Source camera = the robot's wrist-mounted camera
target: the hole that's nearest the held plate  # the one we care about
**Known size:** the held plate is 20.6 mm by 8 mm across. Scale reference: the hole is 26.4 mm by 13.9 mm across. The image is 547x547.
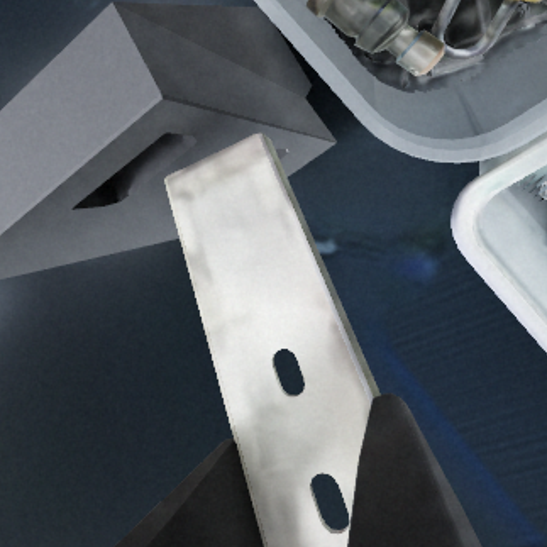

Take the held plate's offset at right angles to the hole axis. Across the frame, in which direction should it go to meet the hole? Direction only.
left
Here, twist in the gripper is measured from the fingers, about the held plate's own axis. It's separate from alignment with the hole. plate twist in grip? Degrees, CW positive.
+3°
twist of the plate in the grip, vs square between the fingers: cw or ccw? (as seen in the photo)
cw
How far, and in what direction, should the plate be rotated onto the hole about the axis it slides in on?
9 degrees counterclockwise
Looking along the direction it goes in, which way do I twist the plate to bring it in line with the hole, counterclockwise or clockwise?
Twist it 9° counterclockwise.
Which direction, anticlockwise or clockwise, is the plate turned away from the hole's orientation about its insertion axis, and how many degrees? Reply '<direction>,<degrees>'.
clockwise,9
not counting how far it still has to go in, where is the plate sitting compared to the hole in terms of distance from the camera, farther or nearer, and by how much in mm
nearer, 5.4 mm
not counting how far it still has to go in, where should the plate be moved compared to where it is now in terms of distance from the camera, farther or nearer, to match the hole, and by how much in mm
farther, 5.4 mm
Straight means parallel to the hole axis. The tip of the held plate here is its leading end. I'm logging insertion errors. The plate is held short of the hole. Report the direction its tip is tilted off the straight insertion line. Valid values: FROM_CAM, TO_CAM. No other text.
FROM_CAM
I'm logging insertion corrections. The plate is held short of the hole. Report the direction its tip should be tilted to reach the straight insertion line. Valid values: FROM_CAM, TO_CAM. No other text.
TO_CAM
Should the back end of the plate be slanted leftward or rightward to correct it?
It should be slanted rightward.
